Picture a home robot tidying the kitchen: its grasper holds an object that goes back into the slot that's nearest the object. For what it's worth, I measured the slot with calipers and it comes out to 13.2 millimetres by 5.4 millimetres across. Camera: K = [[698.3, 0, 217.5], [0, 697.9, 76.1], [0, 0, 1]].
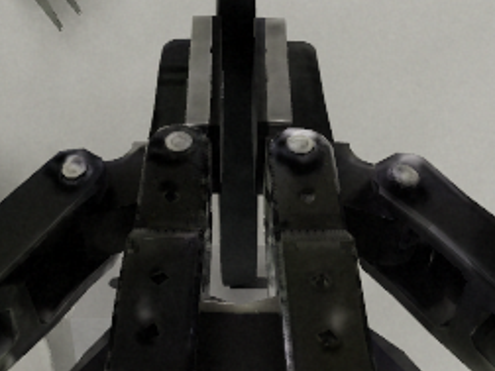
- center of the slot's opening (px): (251, 283)
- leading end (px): (238, 280)
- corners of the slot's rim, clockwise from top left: (230, 277), (271, 277), (272, 289), (230, 289)
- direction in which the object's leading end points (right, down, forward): [0.03, 0.82, 0.57]
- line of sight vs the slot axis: 49°
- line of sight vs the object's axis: 39°
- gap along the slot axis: 0.5 mm
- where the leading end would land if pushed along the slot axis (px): (238, 281)

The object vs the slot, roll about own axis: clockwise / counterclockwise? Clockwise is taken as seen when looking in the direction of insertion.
counterclockwise

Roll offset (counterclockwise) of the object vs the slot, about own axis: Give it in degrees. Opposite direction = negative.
12

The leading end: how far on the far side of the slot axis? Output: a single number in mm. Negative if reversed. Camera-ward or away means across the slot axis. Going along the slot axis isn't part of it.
0.5

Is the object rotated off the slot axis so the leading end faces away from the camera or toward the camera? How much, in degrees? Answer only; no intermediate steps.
away, 10°

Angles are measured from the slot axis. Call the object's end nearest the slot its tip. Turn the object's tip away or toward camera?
toward

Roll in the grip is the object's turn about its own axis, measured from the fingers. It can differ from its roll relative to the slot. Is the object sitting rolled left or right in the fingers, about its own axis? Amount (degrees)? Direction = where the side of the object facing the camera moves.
right, 12°
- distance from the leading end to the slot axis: 3.9 mm
